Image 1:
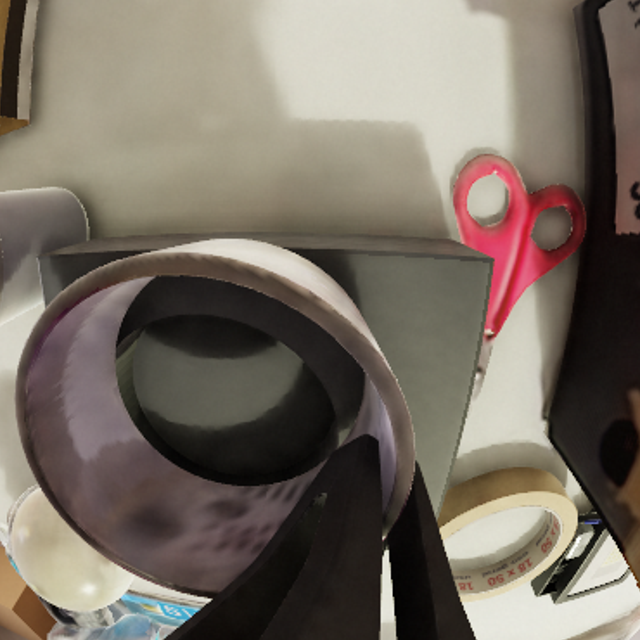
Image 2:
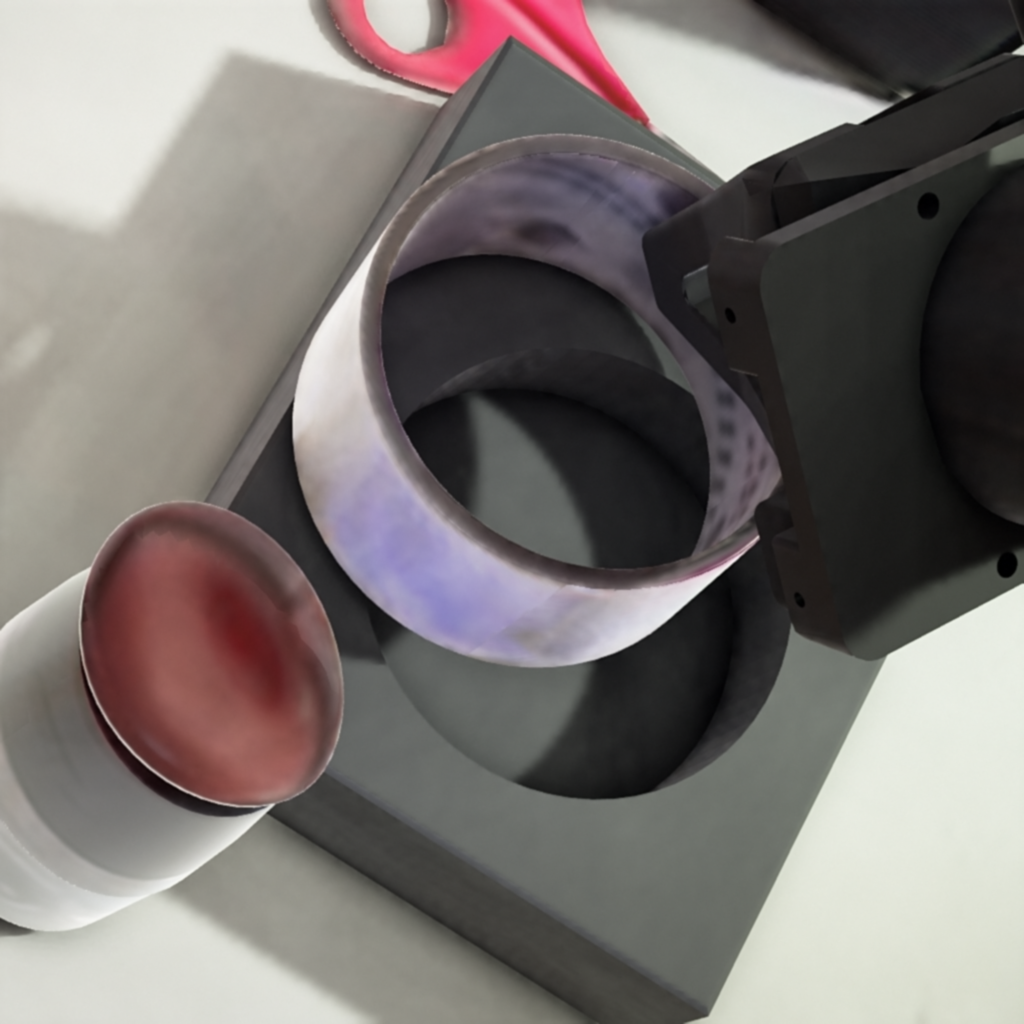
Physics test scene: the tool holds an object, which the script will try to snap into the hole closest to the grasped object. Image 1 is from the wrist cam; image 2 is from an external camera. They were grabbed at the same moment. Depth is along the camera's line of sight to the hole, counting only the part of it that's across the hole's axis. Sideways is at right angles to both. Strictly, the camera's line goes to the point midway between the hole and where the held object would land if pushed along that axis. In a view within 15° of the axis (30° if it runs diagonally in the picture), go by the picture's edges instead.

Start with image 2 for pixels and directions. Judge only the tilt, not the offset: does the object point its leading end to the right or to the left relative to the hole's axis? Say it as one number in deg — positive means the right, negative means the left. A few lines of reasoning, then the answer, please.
Leading end at (513, 448)
30 mm back along its center line: (571, 386)
If it were straight, that would be at (577, 401)
The difference has a component of 6.2 px to the left
At about 5.65 px/mm, that's 6.2 / 5.65 = 1.1 mm
Its rear end leans asin(1.1 / 30) = 2° that way, so its leading end points to the right
Answer: +2
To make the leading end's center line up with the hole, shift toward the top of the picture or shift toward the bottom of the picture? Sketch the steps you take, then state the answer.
Leading end at (513, 448), hole at (581, 570)
Gap along the axis ≈ 4.5 mm
Pushed straight in, it lands at (504, 455)
Its miss has a component of 108.1 px toward the top of the picture
Scale that way ≈ 5.54 px/mm
Offset = 108.1 / 5.54 = 19.5 mm
Answer: down
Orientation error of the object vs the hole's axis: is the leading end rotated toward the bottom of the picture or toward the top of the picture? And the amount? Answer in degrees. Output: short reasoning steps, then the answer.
Leading end at (513, 448)
30 mm back along its center line: (571, 386)
If it were straight, that would be at (577, 401)
The difference has a component of 15.0 px toward the top of the picture
At about 5.78 px/mm, that's 15.0 / 5.78 = 2.6 mm
Its rear end leans asin(2.6 / 30) = 5° that way, so its leading end points toward the bottom of the picture
Answer: 5° down
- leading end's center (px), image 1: (233, 383)
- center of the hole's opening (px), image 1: (211, 434)
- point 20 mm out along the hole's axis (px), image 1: (192, 475)
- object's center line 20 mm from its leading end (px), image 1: (219, 418)
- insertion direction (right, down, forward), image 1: [0.05, -0.35, 0.94]
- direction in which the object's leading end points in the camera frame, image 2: [-0.32, 0.33, 0.89]
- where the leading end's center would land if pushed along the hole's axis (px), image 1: (237, 376)
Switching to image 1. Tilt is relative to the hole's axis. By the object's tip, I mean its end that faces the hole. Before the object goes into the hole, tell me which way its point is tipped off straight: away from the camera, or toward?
Away
